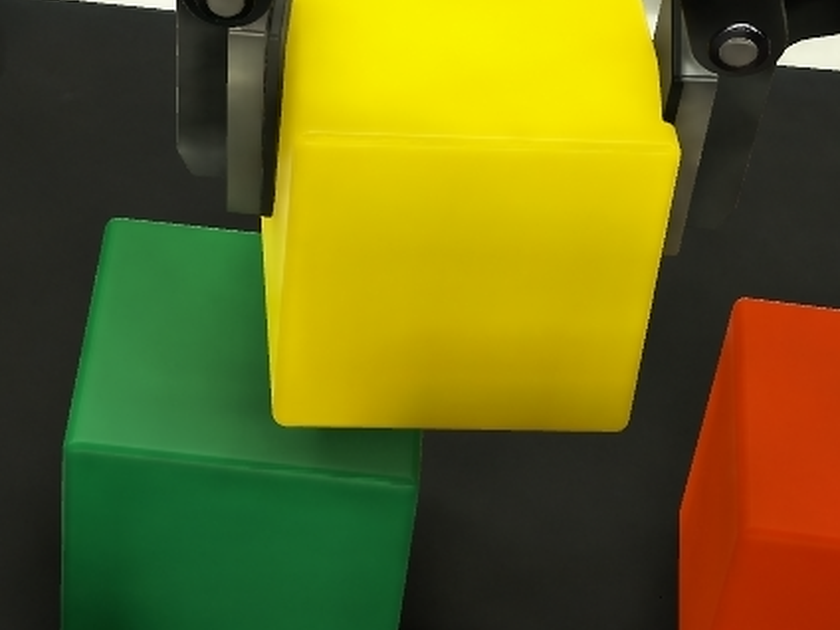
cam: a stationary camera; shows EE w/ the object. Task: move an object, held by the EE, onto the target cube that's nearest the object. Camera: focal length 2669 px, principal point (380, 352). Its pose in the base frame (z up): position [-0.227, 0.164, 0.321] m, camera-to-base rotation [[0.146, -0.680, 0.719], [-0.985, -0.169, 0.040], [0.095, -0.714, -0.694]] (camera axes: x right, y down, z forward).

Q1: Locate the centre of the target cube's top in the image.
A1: (256, 342)

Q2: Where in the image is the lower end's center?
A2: (436, 317)

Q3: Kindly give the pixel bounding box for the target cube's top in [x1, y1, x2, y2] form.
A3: [60, 211, 434, 486]

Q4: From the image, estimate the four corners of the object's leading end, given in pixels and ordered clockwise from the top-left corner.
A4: (259, 207), (583, 214), (628, 437), (272, 432)

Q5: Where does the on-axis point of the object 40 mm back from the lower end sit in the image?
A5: (465, 92)

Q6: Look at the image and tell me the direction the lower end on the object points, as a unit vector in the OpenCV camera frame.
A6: [-0.08, 0.75, 0.66]

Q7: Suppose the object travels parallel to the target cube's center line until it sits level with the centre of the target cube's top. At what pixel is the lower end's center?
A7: (433, 339)

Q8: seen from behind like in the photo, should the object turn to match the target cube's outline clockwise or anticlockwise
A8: clockwise

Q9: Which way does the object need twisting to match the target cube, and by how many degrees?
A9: Clockwise, 7°

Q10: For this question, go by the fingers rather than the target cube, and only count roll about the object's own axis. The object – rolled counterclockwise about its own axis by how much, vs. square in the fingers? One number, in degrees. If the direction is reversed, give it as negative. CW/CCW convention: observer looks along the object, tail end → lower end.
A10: 7

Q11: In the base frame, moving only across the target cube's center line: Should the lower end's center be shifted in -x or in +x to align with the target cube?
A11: -x

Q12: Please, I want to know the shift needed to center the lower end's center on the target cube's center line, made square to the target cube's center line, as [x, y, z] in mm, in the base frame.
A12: [-6.9, 25.0, 0.0]

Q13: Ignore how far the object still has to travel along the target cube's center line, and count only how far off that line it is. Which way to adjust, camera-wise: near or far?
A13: Near.

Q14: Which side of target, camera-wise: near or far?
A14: Far.

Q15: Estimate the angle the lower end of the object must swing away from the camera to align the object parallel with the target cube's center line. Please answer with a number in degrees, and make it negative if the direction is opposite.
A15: 3

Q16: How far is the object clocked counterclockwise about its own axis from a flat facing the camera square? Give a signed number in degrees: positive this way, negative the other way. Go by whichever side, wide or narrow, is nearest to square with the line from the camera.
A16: 10

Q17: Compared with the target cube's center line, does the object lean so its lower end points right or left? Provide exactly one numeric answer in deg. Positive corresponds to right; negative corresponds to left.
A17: 1

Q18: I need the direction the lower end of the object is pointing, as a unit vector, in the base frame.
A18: [-0.05, -0.02, -1.00]

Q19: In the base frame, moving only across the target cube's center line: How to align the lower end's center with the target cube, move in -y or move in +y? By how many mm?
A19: +y, 25.0 mm
